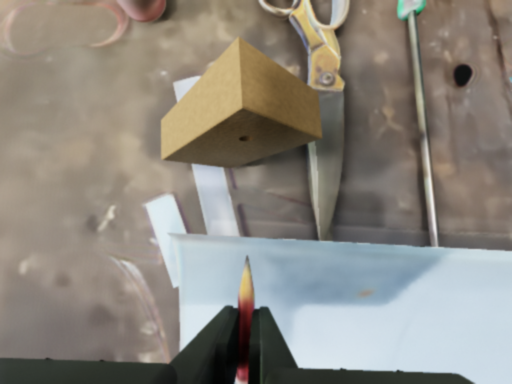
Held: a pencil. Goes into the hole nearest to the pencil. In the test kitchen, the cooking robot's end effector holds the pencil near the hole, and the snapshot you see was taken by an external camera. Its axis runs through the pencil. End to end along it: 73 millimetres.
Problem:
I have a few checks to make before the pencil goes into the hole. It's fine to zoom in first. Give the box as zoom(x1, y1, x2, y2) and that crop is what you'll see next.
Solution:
zoom(60, 40, 340, 320)
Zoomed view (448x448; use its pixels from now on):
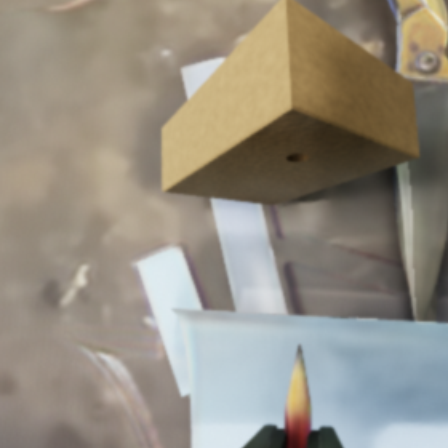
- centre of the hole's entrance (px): [297, 158]
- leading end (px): [299, 344]
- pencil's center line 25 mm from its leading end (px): [297, 439]
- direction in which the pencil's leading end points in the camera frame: [0.02, -1.00, 0.09]
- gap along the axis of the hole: 54 mm
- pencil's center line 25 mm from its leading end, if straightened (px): [304, 439]
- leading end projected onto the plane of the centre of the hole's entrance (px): [289, 156]
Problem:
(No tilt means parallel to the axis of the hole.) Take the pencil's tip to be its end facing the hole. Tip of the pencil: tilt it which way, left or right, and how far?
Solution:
5° to the left
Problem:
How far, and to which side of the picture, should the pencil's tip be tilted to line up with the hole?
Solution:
5° to the left
